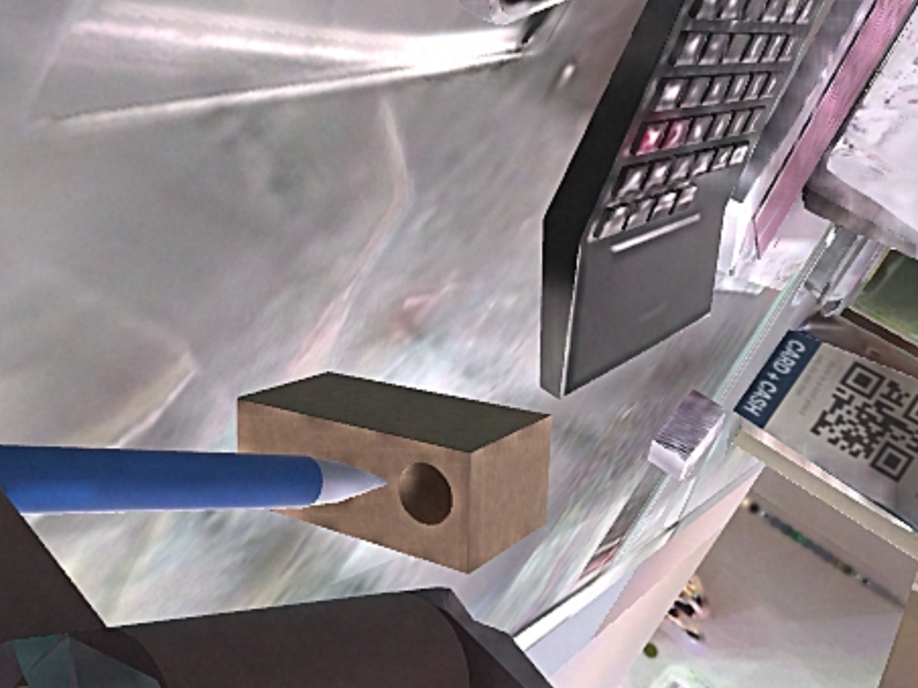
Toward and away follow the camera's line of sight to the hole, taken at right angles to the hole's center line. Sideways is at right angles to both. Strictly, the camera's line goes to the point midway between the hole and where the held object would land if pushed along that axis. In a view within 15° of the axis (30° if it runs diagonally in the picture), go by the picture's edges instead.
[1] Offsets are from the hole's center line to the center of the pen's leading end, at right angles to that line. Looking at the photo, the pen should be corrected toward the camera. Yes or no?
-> No
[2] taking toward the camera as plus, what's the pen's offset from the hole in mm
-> +9 mm
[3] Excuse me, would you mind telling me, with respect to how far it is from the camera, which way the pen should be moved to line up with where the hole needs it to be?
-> Farther from the camera
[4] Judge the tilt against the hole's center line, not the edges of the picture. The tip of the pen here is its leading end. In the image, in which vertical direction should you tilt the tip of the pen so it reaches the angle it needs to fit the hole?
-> Up
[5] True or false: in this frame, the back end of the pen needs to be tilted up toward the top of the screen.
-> False
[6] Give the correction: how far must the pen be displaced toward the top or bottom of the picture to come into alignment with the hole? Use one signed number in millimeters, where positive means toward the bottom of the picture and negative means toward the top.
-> +5 mm
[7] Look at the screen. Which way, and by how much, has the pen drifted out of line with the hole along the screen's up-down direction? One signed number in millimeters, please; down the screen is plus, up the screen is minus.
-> -5 mm
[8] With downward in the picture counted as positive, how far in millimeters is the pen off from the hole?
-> -5 mm
